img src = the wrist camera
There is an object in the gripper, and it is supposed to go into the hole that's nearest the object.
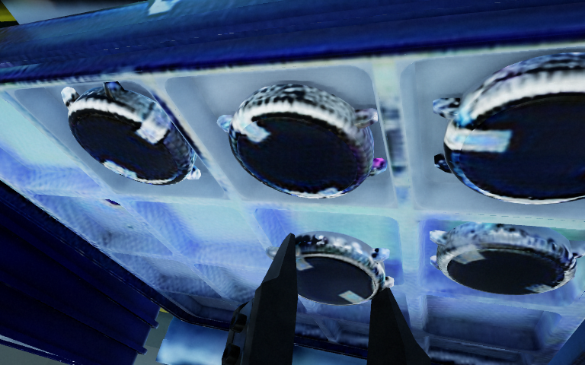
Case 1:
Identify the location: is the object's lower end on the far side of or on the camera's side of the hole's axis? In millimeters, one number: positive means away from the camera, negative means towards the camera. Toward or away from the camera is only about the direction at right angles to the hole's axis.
-0.7

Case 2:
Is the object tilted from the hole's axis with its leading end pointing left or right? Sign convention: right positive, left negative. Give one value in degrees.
-3.5

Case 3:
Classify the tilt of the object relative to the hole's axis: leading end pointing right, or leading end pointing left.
Left

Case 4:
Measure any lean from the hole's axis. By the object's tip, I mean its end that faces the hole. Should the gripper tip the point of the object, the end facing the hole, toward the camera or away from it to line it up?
Toward the camera

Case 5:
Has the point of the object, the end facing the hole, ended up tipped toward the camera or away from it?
Away from it

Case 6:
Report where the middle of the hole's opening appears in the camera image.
(332, 250)

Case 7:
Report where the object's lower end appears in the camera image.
(331, 257)

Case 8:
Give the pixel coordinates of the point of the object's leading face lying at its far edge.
(326, 281)

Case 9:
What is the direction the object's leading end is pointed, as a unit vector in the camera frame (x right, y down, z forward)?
[0.18, -0.72, 0.67]

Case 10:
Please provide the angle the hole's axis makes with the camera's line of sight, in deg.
65.0

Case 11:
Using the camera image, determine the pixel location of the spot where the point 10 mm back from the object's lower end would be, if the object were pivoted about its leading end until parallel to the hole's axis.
(326, 279)

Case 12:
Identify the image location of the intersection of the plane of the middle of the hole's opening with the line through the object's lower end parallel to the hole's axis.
(332, 249)

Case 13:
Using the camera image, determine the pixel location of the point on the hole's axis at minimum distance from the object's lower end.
(331, 258)

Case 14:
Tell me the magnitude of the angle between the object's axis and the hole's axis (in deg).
9.0
